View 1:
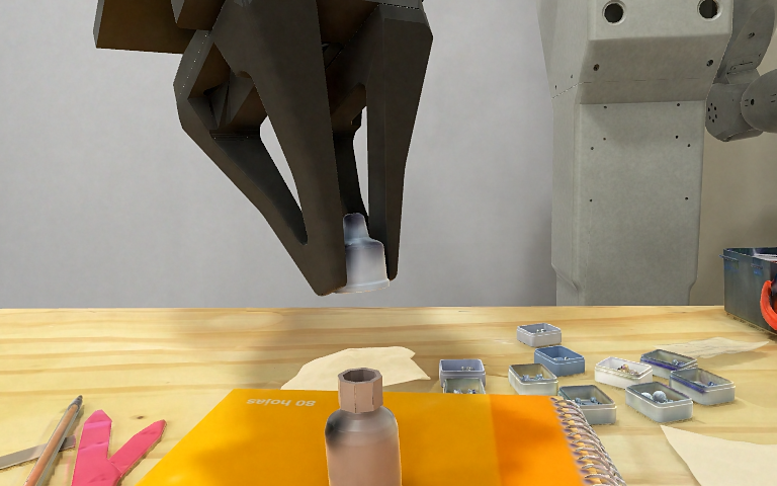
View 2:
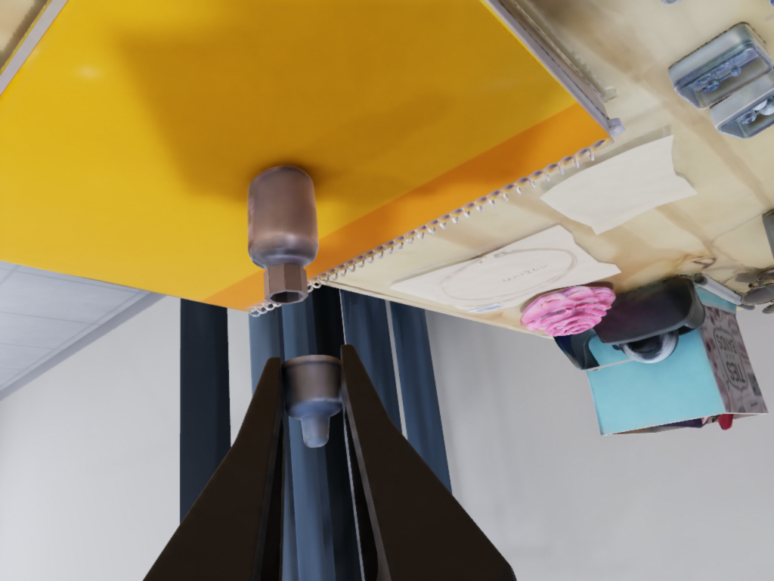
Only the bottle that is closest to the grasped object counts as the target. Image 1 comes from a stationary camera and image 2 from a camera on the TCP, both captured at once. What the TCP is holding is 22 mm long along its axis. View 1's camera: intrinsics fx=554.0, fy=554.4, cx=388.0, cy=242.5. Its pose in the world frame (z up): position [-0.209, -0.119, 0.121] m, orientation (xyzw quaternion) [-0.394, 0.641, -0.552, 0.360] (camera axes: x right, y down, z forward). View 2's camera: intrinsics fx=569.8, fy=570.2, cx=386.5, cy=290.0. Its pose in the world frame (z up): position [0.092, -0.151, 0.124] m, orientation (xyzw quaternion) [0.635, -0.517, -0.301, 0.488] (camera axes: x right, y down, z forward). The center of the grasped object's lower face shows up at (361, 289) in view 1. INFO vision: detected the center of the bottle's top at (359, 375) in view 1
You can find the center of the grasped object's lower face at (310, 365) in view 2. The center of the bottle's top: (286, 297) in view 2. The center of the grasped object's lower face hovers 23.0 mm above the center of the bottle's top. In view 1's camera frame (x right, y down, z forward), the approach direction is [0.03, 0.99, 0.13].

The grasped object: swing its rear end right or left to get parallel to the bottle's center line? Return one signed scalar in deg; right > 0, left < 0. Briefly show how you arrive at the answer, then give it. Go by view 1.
Leading end at (361, 289)
20 mm back along its center line: (353, 220)
If it were straight, that would be at (358, 220)
The difference has a component of 5.3 px left
At about 3.46 px/mm, that's 5.3 / 3.46 = 1.5 mm
Its rear end leans asin(1.5 / 20) = 4° that way, so its leading end points right
So: 4
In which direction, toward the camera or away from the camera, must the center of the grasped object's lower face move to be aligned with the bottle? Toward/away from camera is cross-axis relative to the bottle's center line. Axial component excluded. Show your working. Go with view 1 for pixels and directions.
View 1: leading end at (361, 289), bottle at (359, 375)
View 2: leading end at (310, 365), bottle at (286, 297)
Let g be the gap along the axis, d the offset away from view 1's camera, and s the offset to the right in view 1
s ≈ 1.2 mm
In view 1 it looks 24.5 mm out along the axis: 0.93 g + 0.36 d = 24.5
In view 2 it looks 19.2 mm out along the axis: 0.94 g - 0.3 d + 0.18 s = 19.2
Solving: g = 23.0 mm, d = 8.7 mm
So: toward
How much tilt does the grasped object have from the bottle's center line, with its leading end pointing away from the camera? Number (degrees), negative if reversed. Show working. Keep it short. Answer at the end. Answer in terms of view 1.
If it were straight, the grasped object would be seen about 78° from end-on
It's seen about 84° from end-on
Its rear end leans 84 - 78 = 6° away from the camera, so its leading end points toward the camera
So: -6
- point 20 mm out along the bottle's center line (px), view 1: (357, 306)
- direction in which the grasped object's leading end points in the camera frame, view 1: [0.11, 0.99, 0.03]
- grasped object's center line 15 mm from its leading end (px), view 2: (314, 418)
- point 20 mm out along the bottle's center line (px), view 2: (290, 362)
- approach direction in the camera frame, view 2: [-0.12, -0.93, 0.34]
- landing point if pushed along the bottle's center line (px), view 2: (304, 288)
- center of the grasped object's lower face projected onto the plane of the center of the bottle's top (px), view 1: (363, 364)
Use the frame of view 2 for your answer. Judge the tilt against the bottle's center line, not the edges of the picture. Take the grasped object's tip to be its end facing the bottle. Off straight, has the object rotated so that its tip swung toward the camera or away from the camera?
Away from the camera
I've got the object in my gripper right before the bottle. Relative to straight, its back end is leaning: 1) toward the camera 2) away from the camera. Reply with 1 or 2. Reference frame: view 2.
1
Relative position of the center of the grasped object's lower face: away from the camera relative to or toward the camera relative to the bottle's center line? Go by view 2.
toward
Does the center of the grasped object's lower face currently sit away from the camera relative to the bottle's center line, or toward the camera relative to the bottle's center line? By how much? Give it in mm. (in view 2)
6.6 mm toward
